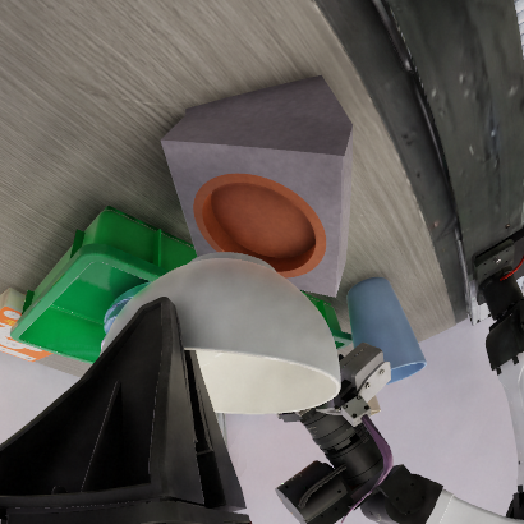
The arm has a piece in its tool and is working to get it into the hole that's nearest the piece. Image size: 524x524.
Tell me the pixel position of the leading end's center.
(231, 279)
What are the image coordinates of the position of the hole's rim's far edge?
(240, 262)
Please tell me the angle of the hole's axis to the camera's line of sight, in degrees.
50°
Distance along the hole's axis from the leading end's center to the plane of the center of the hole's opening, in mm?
40.5 mm
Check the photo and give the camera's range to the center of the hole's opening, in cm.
24.0 cm
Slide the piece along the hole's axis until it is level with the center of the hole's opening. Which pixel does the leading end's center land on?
(256, 231)
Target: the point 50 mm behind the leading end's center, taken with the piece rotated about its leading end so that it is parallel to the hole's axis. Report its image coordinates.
(190, 350)
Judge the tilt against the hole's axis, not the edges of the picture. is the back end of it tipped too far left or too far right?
right
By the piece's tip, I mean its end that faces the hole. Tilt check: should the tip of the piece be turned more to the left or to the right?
right
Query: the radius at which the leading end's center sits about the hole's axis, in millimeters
0.1 mm
